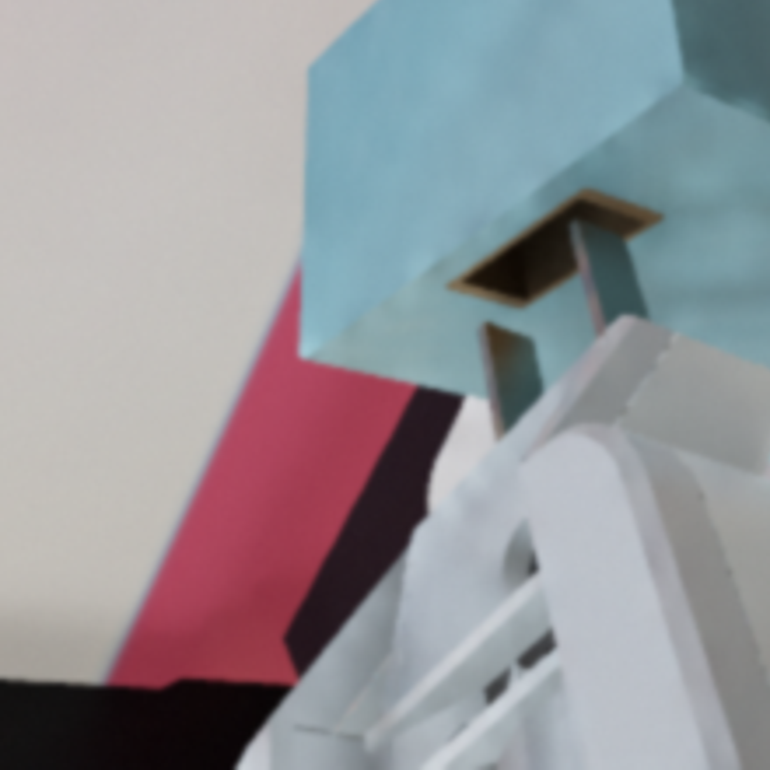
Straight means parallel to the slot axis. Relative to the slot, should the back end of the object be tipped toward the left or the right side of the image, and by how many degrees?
Toward the left side, 6 degrees

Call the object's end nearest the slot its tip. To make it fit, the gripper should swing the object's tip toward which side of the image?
Right

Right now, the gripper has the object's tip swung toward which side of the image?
Left

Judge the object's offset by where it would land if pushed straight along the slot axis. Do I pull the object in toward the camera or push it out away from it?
Push it out away from the camera, 2.4 mm.

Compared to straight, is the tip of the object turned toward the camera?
No

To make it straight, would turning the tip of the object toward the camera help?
Yes
